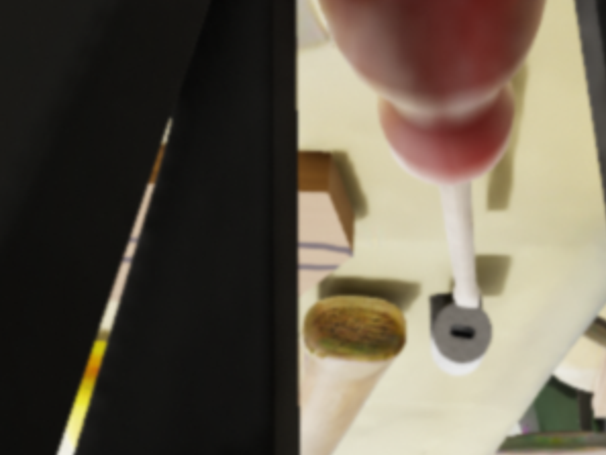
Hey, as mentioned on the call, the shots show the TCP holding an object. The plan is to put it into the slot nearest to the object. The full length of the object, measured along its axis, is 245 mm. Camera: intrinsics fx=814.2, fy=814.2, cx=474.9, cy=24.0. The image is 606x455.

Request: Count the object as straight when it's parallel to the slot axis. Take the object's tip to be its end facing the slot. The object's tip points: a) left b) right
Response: b
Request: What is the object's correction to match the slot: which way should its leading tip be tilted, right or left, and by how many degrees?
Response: Left, 4 degrees
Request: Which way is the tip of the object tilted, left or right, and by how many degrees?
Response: Right, 4 degrees
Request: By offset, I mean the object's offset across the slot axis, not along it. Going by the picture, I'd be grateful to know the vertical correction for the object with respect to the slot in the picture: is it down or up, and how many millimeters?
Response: Down, 2.7 mm
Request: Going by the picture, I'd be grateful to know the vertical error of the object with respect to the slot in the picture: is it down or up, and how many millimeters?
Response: Up, 2.7 mm
